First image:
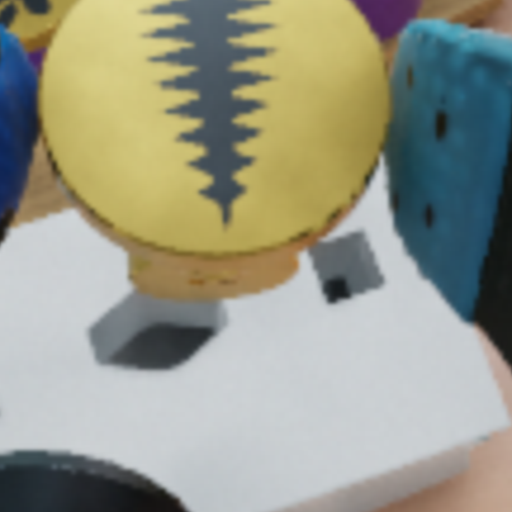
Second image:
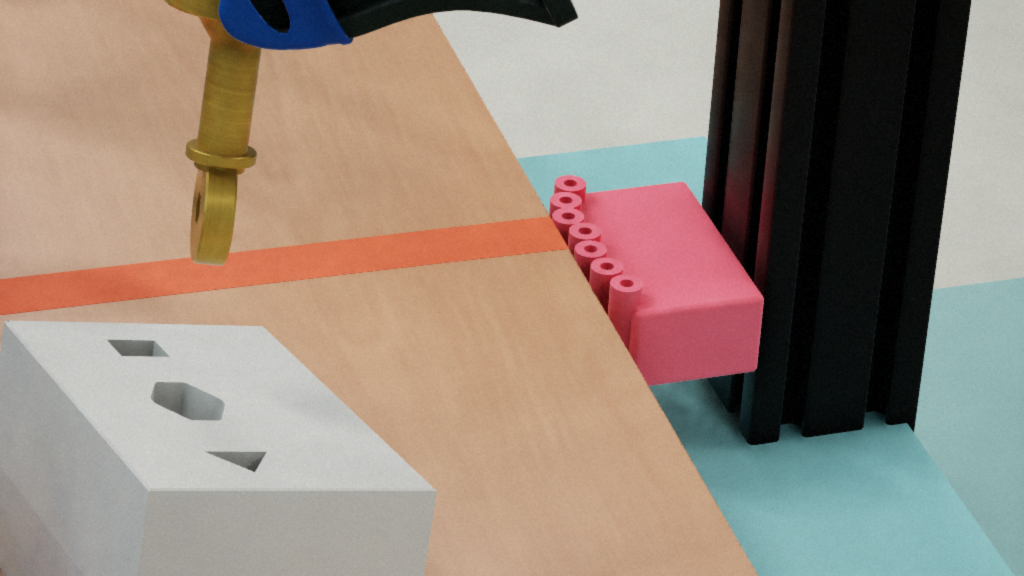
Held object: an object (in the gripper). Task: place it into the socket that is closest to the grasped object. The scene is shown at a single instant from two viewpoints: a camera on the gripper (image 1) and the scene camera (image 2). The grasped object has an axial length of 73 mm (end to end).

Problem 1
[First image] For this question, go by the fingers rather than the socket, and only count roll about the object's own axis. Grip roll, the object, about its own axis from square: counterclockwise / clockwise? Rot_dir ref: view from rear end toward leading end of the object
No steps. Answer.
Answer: Counterclockwise
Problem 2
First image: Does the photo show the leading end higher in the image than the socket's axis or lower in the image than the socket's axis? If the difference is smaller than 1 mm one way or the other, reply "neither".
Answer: neither
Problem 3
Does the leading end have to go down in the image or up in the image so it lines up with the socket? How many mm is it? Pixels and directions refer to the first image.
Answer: Up, 0.4 mm
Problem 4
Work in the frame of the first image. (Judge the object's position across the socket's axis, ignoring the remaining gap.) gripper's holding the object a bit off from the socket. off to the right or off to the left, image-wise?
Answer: to the right
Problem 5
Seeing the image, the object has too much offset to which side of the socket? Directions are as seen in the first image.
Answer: The right
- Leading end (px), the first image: (212, 279)
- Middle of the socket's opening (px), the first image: (158, 326)
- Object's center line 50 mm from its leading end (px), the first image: (213, 168)
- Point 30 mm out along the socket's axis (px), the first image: (152, 284)
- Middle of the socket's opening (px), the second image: (187, 401)
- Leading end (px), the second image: (206, 262)
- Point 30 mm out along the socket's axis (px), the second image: (203, 289)
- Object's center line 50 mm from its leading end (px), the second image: (232, 73)
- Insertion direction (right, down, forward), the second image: [-0.15, 0.95, 0.27]
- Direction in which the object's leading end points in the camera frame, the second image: [-0.15, 0.95, 0.28]
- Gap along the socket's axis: 34.2 mm
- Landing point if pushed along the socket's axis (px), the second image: (189, 388)
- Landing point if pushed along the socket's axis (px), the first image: (209, 328)
